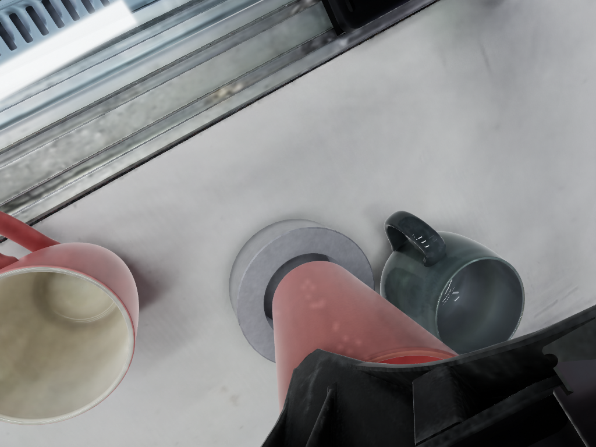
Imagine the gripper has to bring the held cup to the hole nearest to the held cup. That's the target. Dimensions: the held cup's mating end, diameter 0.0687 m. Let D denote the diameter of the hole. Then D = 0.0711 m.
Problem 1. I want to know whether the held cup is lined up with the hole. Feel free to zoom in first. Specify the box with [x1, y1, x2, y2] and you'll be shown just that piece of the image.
[210, 210, 400, 400]
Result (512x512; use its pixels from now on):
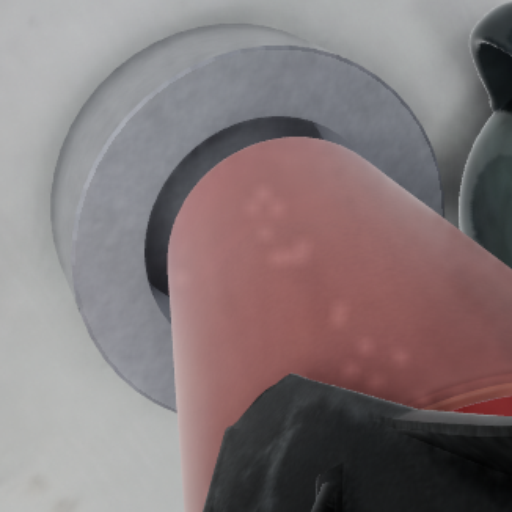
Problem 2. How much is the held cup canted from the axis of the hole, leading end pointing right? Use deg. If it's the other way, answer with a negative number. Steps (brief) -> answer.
Leading end at (284, 245)
50 mm back along its center line: (340, 349)
If it were straight, that would be at (363, 326)
The difference has a component of 22.3 px left
At about 4.38 px/mm, that's 22.3 / 4.38 = 5.1 mm
Its tail end leans asin(5.1 / 50) = 6° that way, so its leading end points right
Final answer: 6
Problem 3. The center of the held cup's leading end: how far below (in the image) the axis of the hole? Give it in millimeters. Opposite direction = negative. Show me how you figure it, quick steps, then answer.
Leading end at (284, 245), hole at (268, 239)
Gap along the axis ≈ 25.5 mm
Pushed straight in, it lands at (253, 214)
Its miss has a component of 26.9 px up in the image
Scale that way ≈ 3.42 px/mm
Offset = 26.9 / 3.42 = 7.9 mm
Final answer: -7.9
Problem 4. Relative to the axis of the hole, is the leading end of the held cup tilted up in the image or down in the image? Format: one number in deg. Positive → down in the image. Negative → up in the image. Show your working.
Leading end at (284, 245)
50 mm back along its center line: (340, 349)
If it were straight, that would be at (363, 326)
The difference has a component of 21.5 px down in the image
At about 4.41 px/mm, that's 21.5 / 4.41 = 4.9 mm
Its tail end leans asin(4.9 / 50) = 6° that way, so its leading end points up in the image
Final answer: -6
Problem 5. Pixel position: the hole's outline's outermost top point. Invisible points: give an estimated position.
(269, 116)
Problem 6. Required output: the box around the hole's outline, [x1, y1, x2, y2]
[144, 117, 384, 358]
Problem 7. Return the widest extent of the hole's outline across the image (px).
255 px
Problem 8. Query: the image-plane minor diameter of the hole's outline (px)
225 px
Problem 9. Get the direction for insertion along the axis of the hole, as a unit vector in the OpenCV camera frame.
[-0.30, -0.16, 0.94]
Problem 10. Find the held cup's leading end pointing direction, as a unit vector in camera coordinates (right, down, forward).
[-0.20, -0.26, 0.94]
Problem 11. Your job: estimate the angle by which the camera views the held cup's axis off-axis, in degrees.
30°
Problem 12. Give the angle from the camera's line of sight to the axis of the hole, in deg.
28°
